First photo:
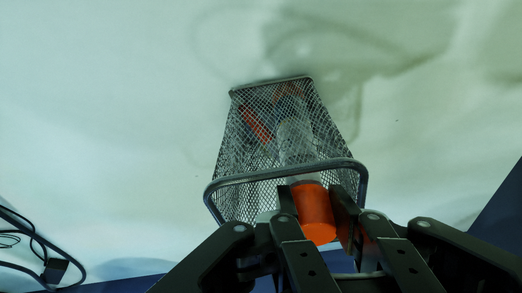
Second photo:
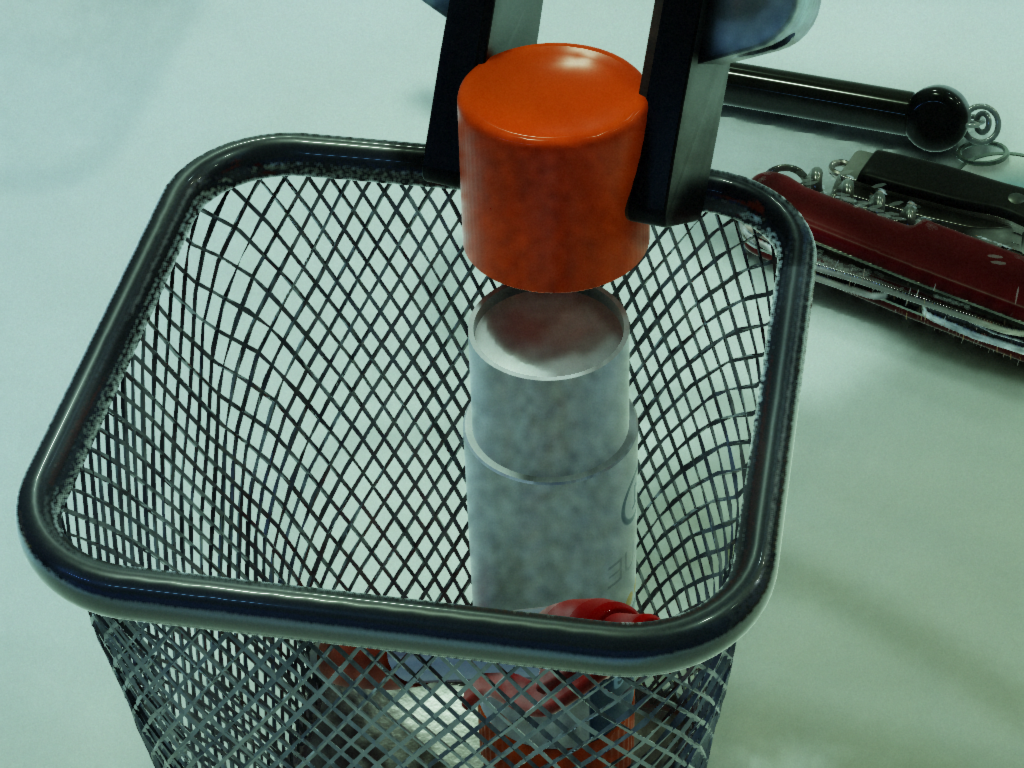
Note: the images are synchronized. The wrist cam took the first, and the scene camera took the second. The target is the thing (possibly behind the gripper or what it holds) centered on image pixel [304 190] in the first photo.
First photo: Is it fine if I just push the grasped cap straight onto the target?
No. Tilt the grasped cap's tail end 3° away from the camera, pivoting on its leading end. Move the grasped cap 8 mm away from the camera. Then guide it straight on.
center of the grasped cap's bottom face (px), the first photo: (306, 197)
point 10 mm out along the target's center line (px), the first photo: (307, 203)
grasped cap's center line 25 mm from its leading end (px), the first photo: (313, 236)
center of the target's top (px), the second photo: (548, 326)
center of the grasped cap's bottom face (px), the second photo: (556, 238)
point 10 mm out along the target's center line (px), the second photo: (547, 272)
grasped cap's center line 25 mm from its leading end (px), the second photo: (553, 90)
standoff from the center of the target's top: 10 mm
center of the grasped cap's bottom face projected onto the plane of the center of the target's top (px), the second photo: (556, 292)
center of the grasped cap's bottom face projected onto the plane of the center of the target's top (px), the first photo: (303, 183)
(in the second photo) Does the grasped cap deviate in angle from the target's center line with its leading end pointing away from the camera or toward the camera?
toward
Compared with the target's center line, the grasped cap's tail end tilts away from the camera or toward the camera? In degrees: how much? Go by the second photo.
away, 3°
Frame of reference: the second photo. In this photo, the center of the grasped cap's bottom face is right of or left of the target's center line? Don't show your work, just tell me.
right
